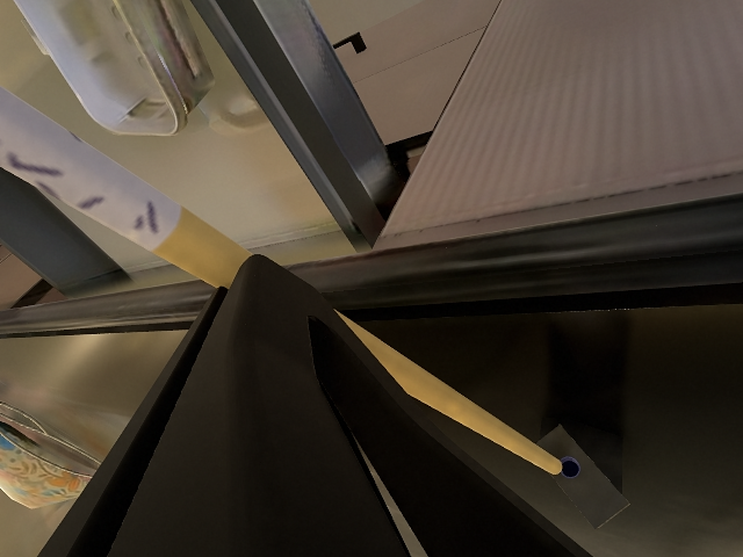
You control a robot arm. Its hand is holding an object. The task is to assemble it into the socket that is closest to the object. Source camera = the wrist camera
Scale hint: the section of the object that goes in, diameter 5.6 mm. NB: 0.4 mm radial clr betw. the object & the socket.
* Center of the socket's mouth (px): (569, 467)
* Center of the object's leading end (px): (555, 466)
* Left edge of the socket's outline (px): (559, 467)
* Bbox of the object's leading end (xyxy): [547, 458, 563, 475]
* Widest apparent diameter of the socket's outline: 21 px
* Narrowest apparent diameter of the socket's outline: 18 px
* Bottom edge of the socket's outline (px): (570, 477)
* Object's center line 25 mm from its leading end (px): (525, 448)
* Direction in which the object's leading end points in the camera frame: [0.62, 0.48, 0.61]
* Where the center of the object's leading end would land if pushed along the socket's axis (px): (556, 467)

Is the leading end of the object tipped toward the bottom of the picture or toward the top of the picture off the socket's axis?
Down

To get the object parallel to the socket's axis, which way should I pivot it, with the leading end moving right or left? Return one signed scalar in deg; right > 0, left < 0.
-16.4

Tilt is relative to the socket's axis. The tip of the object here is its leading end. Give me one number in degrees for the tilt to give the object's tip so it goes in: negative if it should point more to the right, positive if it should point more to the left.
+16.4°

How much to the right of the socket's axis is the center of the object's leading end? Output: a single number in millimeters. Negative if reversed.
-4.3

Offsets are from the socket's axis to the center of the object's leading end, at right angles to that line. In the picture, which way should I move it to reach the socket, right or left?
right
